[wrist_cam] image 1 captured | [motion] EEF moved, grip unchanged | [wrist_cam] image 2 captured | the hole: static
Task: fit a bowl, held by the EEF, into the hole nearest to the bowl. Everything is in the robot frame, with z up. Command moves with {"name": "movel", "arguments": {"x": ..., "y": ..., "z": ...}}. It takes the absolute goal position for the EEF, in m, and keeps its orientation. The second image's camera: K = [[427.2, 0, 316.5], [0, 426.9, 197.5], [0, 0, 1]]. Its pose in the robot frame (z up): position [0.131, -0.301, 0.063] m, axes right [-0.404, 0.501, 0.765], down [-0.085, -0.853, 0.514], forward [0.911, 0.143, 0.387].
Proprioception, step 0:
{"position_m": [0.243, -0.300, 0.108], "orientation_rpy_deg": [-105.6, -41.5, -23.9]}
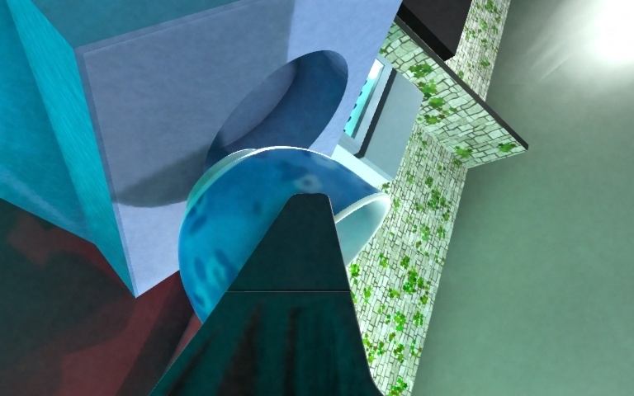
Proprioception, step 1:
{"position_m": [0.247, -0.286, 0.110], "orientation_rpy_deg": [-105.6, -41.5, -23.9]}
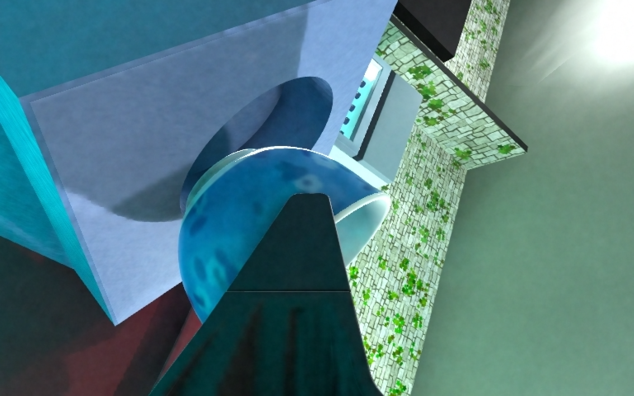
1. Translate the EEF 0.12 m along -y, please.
{"name": "movel", "arguments": {"x": 0.247, "y": -0.406, "z": 0.110}}
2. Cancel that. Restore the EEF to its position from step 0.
{"name": "movel", "arguments": {"x": 0.243, "y": -0.300, "z": 0.108}}
